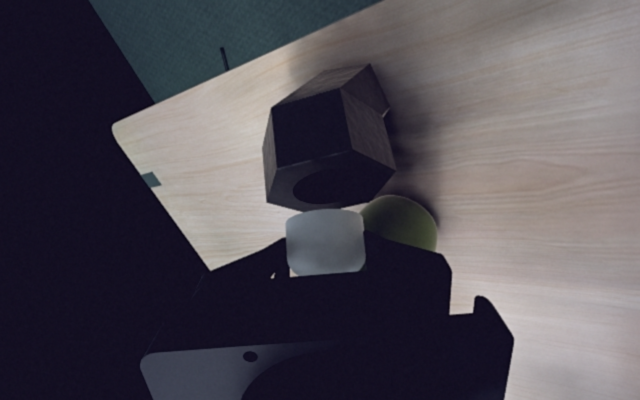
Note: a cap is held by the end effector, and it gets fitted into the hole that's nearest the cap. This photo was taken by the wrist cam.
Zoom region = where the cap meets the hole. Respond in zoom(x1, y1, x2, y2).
zoom(210, 130, 410, 330)
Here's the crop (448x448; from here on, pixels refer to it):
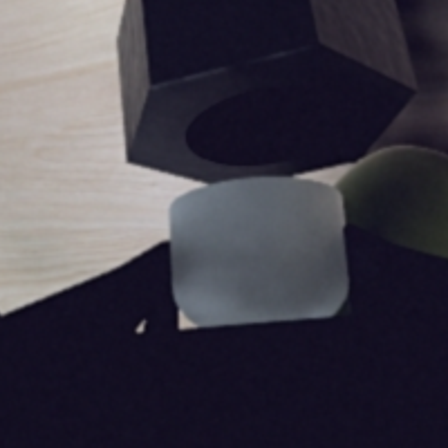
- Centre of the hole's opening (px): (268, 130)
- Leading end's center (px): (255, 205)
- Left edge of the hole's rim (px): (186, 143)
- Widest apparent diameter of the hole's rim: 166 px
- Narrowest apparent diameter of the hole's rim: 74 px
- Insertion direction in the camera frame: [-0.14, -0.90, 0.42]
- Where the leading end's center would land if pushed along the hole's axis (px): (242, 120)
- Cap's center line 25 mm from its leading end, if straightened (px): (270, 302)
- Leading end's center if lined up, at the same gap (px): (281, 212)
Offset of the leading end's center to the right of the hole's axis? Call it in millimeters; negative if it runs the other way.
-6.3
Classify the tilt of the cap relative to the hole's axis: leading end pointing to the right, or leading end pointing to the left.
Right
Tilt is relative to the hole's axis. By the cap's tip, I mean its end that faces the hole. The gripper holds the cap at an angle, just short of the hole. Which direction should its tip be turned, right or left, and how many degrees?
Left, 5 degrees
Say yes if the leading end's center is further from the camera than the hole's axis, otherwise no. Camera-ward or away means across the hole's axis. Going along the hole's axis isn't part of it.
No
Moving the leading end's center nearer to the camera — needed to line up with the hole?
No
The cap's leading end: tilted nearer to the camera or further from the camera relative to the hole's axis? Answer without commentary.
Nearer
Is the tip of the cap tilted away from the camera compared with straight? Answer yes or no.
no
